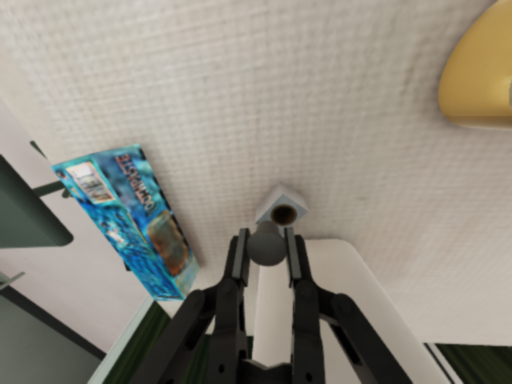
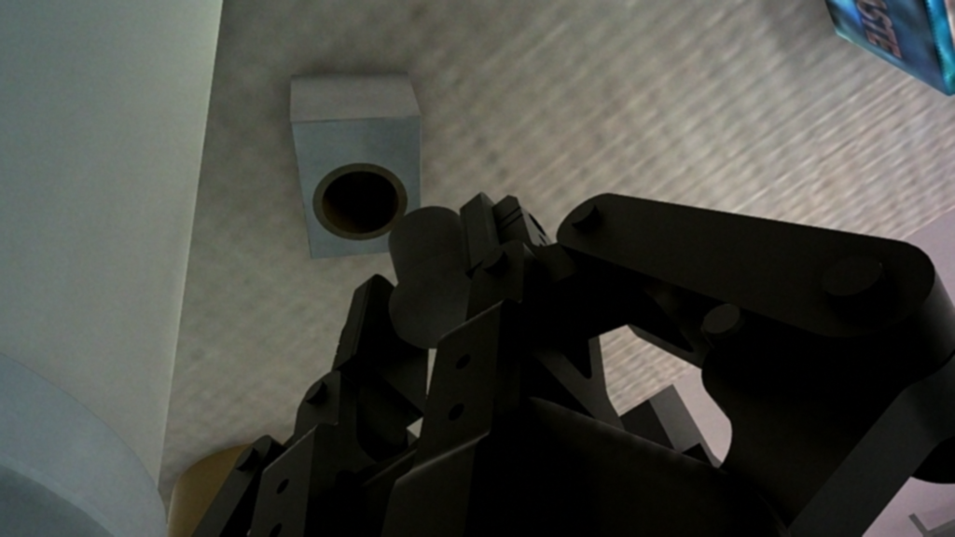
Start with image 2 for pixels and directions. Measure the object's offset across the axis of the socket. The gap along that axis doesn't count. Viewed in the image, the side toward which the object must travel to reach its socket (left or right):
Left

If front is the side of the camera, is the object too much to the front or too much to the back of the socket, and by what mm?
Too much to the front, 5.6 mm.

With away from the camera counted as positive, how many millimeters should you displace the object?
5.6 mm

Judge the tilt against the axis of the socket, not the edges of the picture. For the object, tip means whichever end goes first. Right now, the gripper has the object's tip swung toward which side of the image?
Left

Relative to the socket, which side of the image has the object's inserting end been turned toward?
Left

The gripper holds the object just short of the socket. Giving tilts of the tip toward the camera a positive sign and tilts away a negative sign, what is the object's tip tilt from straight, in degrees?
+6.8°
